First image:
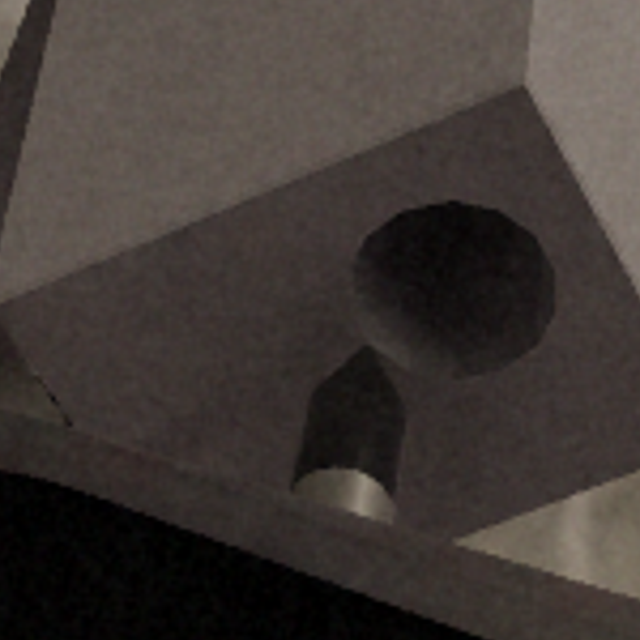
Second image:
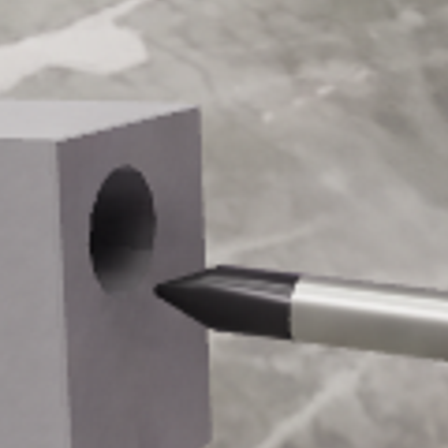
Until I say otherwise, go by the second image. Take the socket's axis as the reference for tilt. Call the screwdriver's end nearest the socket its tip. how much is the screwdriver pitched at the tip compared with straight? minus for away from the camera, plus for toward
+3°
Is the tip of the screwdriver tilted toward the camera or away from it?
toward
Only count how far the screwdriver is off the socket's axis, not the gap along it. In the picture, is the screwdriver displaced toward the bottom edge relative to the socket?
Yes
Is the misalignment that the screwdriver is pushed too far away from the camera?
Yes
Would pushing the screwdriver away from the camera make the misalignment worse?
Yes
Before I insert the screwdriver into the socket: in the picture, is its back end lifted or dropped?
Dropped
